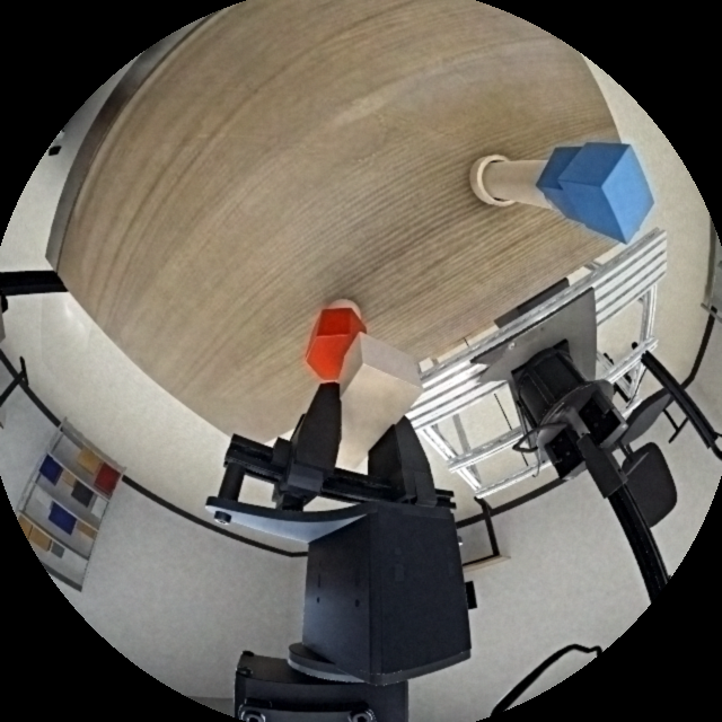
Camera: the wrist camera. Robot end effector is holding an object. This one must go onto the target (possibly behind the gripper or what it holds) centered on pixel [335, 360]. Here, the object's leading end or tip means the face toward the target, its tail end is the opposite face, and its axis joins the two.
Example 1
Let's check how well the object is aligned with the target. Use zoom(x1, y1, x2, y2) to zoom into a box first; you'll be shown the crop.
zoom(300, 260, 480, 440)
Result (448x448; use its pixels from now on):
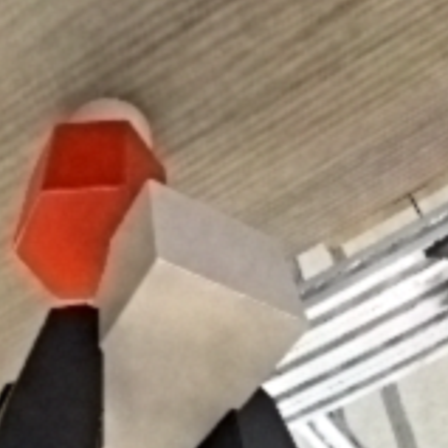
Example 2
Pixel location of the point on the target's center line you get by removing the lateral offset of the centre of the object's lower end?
(80, 355)
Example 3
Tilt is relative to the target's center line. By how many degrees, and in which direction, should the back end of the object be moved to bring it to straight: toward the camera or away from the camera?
5°, away from the camera
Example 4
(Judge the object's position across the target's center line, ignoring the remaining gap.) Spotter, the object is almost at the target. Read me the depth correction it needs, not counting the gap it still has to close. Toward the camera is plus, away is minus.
-11.2 mm
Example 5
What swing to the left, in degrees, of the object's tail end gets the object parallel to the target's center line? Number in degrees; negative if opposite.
1
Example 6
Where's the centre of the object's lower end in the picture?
(138, 322)
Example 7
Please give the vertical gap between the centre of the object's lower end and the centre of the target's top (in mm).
39.9
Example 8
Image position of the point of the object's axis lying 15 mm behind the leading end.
(140, 369)
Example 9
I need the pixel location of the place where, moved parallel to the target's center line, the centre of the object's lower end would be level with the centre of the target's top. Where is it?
(137, 218)
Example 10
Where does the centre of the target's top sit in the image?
(89, 249)
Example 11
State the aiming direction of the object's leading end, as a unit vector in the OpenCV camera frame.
[-0.05, -0.54, 0.84]
